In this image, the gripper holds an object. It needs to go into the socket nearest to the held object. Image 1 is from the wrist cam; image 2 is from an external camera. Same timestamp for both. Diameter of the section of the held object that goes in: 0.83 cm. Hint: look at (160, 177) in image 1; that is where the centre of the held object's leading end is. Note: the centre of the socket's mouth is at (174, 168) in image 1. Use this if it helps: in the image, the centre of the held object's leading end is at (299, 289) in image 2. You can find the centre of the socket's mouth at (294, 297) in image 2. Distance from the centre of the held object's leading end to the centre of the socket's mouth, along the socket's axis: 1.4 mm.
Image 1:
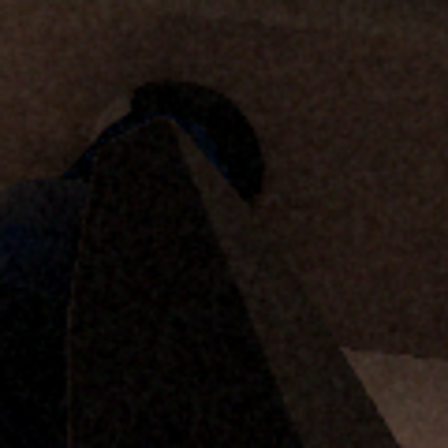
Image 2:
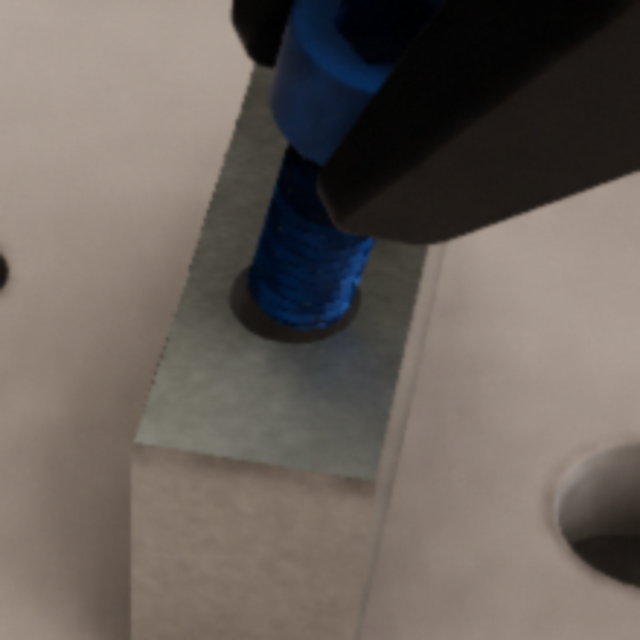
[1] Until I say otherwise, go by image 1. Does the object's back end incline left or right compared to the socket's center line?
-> Left

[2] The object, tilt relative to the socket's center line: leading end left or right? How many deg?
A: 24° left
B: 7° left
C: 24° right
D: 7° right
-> D

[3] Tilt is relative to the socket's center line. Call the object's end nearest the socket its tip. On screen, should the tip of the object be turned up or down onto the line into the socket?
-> down

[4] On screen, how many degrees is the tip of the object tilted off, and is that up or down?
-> 9°, up

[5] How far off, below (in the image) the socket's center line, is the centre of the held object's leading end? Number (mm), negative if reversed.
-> 0.3

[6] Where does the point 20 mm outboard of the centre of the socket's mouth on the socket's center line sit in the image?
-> (124, 228)

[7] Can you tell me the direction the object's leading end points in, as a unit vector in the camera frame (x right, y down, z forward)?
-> [0.19, -0.19, 0.96]

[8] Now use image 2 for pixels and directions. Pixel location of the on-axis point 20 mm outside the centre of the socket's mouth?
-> (313, 91)

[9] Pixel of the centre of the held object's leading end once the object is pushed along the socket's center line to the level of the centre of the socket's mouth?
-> (297, 303)

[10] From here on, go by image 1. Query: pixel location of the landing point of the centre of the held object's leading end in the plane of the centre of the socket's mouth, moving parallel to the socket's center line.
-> (163, 173)

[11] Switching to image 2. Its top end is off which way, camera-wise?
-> Toward the camera.

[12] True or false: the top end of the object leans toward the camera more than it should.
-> True

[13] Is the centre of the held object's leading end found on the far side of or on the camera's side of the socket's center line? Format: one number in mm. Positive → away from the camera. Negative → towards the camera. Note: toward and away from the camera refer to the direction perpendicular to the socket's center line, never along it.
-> -0.6

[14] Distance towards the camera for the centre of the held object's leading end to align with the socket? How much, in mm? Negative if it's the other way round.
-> -0.6
